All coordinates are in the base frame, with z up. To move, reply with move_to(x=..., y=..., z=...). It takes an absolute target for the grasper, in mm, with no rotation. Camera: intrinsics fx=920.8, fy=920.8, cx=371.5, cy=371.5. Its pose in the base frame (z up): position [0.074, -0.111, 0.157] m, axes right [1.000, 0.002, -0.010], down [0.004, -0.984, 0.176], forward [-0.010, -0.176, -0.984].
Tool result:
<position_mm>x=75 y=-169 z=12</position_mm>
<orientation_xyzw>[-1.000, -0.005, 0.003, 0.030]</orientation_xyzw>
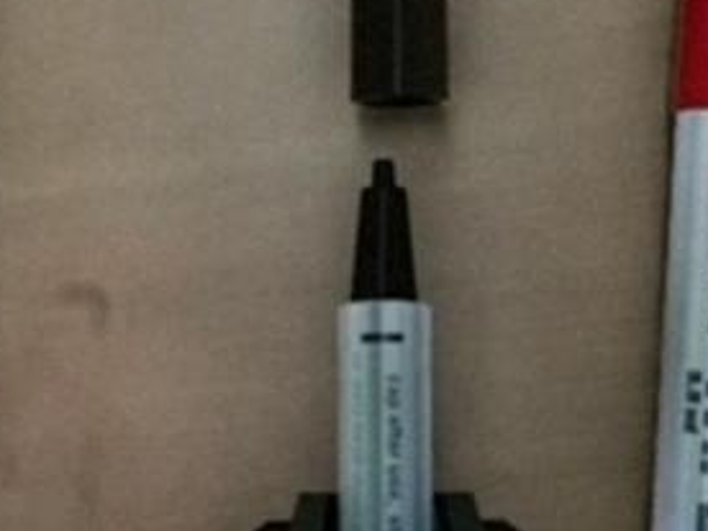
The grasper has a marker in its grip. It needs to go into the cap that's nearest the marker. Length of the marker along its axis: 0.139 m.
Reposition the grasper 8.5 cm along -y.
move_to(x=75, y=-254, z=12)

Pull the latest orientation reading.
[-1.000, -0.005, 0.003, 0.030]
